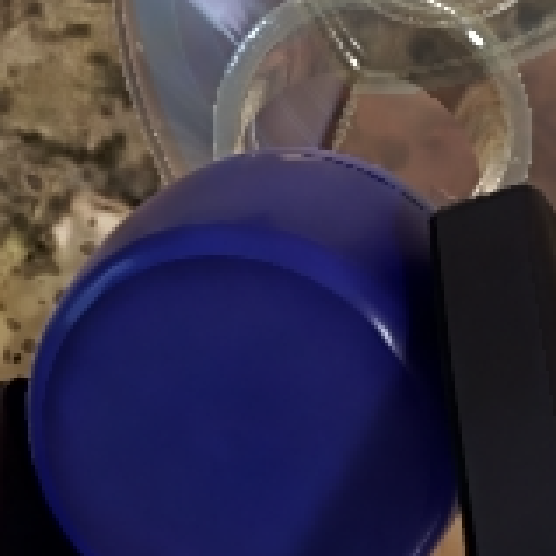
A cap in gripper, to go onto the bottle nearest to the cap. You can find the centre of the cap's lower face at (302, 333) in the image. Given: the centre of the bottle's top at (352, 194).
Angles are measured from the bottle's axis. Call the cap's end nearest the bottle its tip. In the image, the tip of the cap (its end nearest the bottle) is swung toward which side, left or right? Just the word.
right
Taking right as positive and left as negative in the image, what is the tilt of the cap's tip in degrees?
6°
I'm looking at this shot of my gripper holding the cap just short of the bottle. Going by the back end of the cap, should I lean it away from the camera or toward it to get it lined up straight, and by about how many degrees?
Away from the camera, 2°
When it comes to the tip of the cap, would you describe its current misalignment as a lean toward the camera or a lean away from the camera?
Away
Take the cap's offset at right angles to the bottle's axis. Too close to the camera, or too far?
Too far.
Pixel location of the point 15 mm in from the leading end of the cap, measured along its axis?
(255, 407)
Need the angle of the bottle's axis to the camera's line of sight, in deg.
19
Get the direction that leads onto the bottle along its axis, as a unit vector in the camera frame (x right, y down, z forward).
[0.15, -0.28, 0.95]
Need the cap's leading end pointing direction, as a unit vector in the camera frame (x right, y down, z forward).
[0.24, -0.22, 0.95]
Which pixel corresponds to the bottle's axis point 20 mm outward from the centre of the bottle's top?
(328, 275)
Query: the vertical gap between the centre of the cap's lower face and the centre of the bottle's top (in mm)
23.2
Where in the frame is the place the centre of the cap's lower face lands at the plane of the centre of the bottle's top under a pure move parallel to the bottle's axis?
(334, 231)
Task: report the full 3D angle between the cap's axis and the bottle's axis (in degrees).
6
